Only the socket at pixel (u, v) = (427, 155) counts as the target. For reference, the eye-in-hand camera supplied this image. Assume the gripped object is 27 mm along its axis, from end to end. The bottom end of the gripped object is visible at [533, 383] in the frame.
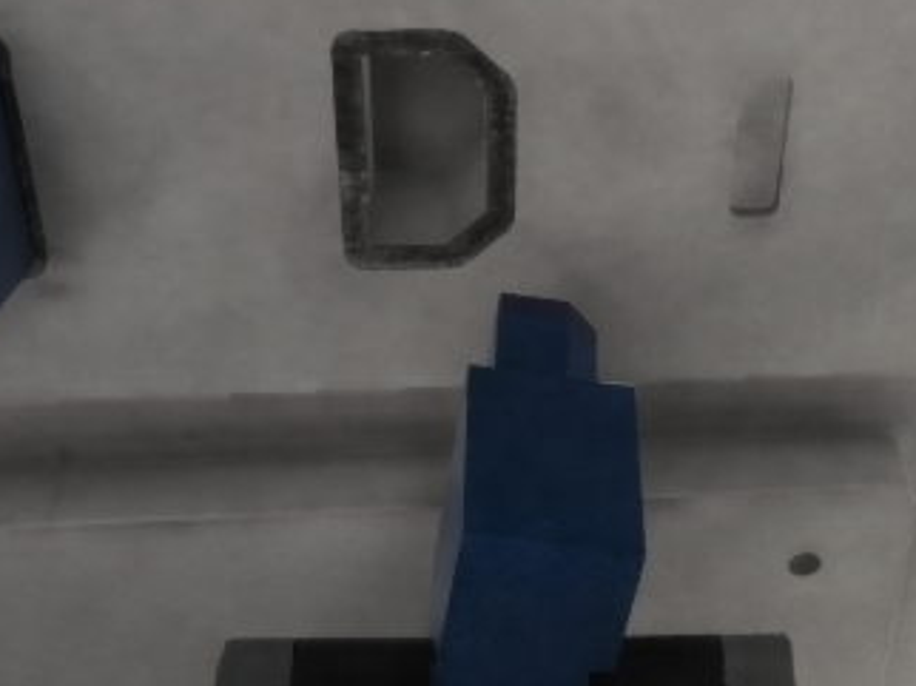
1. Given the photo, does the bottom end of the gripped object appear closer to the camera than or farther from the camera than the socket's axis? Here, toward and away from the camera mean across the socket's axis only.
farther
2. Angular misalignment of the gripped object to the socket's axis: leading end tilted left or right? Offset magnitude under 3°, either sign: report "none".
right
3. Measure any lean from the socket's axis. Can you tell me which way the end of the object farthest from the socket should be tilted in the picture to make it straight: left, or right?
Right
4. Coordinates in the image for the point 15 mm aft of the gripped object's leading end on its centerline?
[526, 519]
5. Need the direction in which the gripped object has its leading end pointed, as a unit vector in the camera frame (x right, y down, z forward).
[-0.04, -0.59, 0.81]
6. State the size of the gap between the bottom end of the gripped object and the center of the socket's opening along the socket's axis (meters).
0.013
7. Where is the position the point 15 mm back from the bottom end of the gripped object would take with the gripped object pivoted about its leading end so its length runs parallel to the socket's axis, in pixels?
[544, 517]
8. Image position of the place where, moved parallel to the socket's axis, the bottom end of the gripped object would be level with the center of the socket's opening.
[525, 282]
